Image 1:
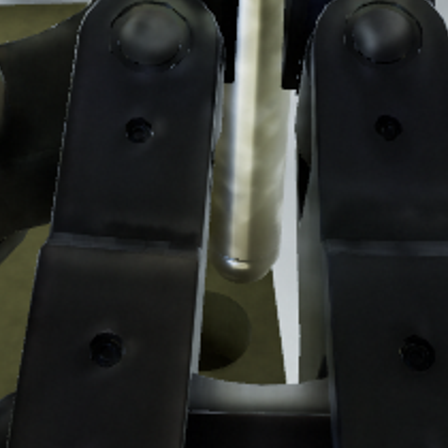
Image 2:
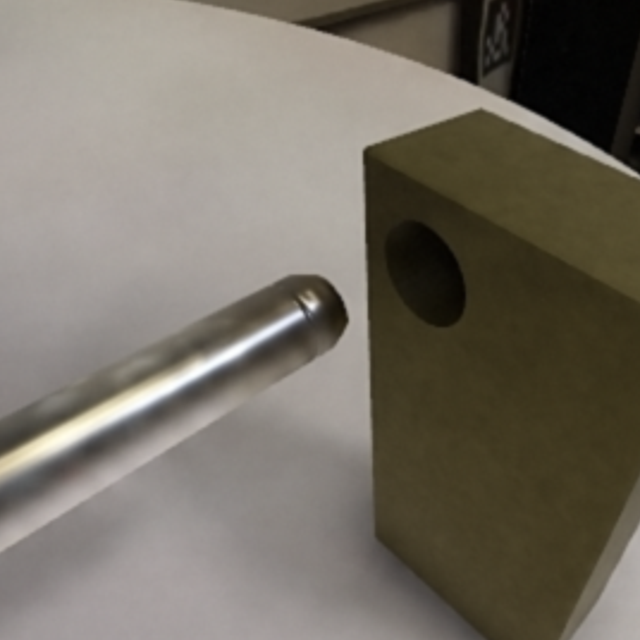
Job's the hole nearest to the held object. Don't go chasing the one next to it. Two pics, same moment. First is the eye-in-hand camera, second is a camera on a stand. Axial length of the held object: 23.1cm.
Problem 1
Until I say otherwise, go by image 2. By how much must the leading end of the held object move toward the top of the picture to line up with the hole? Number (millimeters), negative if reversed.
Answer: -2.7
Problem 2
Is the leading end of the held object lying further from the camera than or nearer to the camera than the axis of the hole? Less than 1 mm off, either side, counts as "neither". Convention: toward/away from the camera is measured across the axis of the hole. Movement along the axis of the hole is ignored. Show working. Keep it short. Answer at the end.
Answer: Image 2: leading end at (334, 300), hole at (423, 275)
Image 1: leading end at (241, 268), hole at (200, 329)
Let g be the gap along the axis, d the offset away from image 2's camera, and s the offset downward in image 2
s ≈ -2.7 mm
In image 2 it looks 11.9 mm out along the axis: 0.81 g + 0.59 d + 0.01 s = 11.9
In image 1 it looks 6.0 mm across the axis (right is positive): 0.65 d - 0.76 s = 6.0
Solving: g = 10.3 mm, d = 6.1 mm
So: Further
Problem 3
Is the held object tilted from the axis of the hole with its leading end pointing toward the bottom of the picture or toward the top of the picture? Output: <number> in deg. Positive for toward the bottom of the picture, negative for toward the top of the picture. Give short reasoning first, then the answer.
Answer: Leading end at (334, 300)
30 mm back along its center line: (96, 418)
If it were straight, that would be at (100, 422)
The difference has a component of 5.8 px toward the top of the picture
At about 10.06 px/mm, that's 5.8 / 10.06 = 0.6 mm
Its back end leans asin(0.6 / 30) = 1° that way, so its leading end points toward the bottom of the picture
So: 1
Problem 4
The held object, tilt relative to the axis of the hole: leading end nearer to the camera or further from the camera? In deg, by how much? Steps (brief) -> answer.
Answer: If it were straight, the held object would be seen about 62° from end-on
It's seen about 63° from end-on
Its back end leans 63 - 62 = 1° further from the camera, so its leading end points nearer to the camera
So: 1° nearer
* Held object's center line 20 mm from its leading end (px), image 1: (247, 166)
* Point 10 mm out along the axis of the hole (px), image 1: (200, 283)
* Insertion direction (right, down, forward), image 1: [-0.02, 0.75, 0.66]
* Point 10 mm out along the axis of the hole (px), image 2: (367, 306)
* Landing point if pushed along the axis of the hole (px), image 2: (392, 270)
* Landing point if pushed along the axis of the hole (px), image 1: (239, 315)
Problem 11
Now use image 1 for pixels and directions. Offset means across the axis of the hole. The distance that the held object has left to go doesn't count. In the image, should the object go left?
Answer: Yes
